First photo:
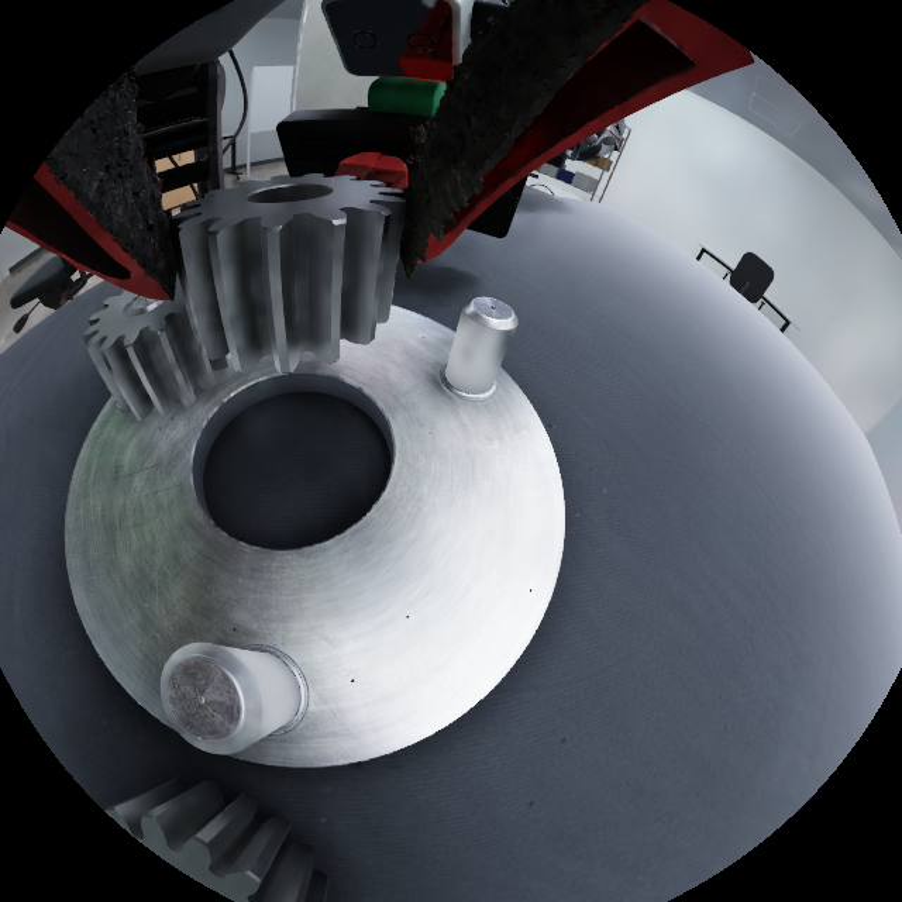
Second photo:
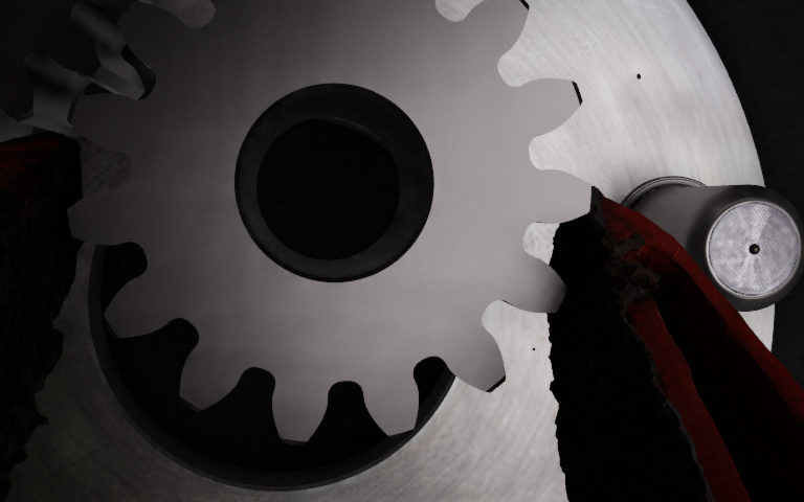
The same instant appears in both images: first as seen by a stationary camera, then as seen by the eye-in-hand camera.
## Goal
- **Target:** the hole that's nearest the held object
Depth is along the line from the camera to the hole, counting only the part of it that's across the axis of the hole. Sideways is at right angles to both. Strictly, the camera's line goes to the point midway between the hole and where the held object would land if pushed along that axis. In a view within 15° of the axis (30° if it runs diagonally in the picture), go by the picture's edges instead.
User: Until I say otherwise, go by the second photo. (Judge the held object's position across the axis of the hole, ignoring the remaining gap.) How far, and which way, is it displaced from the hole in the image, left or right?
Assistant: 6.2 mm right
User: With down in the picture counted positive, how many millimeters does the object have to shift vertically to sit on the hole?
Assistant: 14.6 mm
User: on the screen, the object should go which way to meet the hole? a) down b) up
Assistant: a
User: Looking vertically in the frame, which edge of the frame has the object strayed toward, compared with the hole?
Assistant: The top edge
